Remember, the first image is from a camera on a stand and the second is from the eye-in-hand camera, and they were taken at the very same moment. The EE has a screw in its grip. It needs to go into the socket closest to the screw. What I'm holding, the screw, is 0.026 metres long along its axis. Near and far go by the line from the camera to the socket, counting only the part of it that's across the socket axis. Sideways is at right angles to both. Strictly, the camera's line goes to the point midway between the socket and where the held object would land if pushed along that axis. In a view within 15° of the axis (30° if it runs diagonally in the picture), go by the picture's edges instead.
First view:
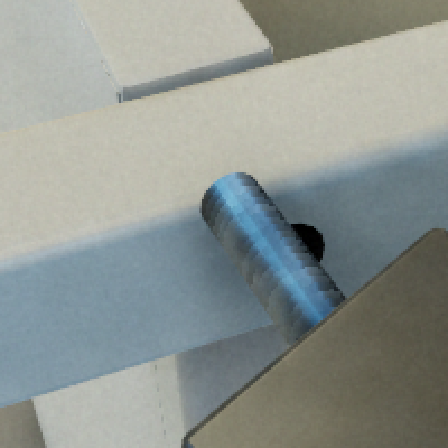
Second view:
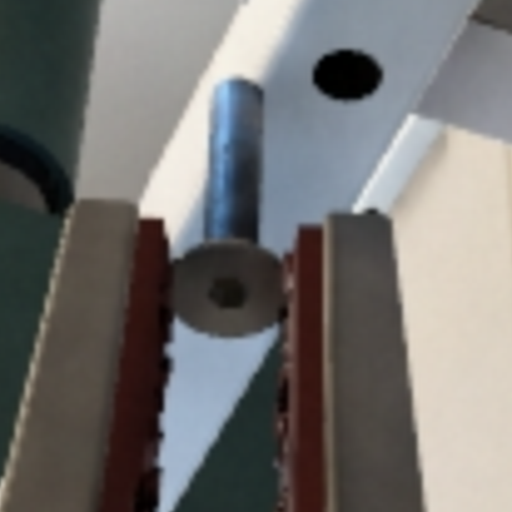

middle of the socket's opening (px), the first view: [287, 256]
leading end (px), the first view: [226, 195]
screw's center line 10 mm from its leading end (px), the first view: [288, 281]
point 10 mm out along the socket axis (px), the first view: [340, 346]
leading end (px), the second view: [237, 93]
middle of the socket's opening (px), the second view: [347, 75]
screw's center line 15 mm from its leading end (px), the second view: [232, 203]
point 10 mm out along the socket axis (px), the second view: [348, 152]
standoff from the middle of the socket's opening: 1 mm
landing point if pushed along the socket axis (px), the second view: [238, 85]
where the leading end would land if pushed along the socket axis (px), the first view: [221, 186]

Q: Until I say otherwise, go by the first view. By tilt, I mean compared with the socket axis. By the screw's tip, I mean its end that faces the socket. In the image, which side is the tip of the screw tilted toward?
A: Left

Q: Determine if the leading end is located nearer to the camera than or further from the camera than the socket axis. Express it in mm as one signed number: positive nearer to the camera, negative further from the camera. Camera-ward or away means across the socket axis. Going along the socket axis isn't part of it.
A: 10

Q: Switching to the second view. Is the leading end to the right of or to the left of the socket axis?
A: left

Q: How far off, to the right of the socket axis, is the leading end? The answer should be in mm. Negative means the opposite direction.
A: -10
